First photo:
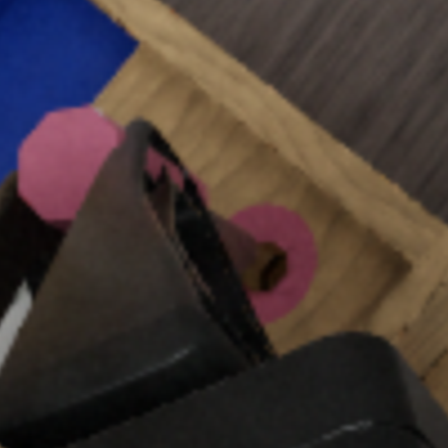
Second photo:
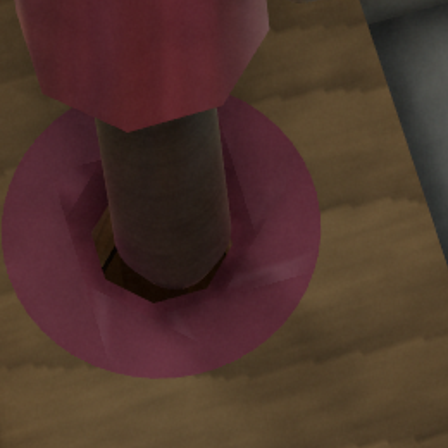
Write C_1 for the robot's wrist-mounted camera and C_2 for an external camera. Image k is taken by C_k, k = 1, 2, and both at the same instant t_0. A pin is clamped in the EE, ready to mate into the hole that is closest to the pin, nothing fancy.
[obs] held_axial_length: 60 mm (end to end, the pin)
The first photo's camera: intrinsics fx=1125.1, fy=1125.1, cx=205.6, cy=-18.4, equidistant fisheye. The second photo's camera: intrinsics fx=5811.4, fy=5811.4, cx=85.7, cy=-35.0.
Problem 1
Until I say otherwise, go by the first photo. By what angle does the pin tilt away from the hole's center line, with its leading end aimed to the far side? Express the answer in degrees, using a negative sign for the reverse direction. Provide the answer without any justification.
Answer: +6
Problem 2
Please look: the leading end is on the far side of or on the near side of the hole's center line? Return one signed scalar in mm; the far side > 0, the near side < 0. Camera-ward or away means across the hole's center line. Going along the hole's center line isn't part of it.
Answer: +3
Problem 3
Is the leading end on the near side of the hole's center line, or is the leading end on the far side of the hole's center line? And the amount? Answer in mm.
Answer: far side, 3 mm
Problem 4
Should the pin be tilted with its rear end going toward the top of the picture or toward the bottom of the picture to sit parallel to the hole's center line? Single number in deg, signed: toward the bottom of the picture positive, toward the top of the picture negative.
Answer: -1
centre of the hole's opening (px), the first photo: [258, 264]
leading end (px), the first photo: [243, 254]
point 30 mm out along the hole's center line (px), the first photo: [171, 213]
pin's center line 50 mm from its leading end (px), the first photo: [104, 182]
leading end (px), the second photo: [176, 257]
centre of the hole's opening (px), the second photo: [160, 228]
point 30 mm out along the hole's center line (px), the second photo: [142, 54]
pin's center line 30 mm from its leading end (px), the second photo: [145, 39]
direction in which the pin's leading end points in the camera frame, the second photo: [0.08, 0.51, 0.86]
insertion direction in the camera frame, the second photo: [0.05, 0.41, 0.91]
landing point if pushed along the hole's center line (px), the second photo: [176, 263]
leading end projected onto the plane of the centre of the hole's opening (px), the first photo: [246, 256]
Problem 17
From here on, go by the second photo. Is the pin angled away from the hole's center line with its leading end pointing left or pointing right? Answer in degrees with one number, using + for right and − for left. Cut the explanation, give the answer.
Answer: +1
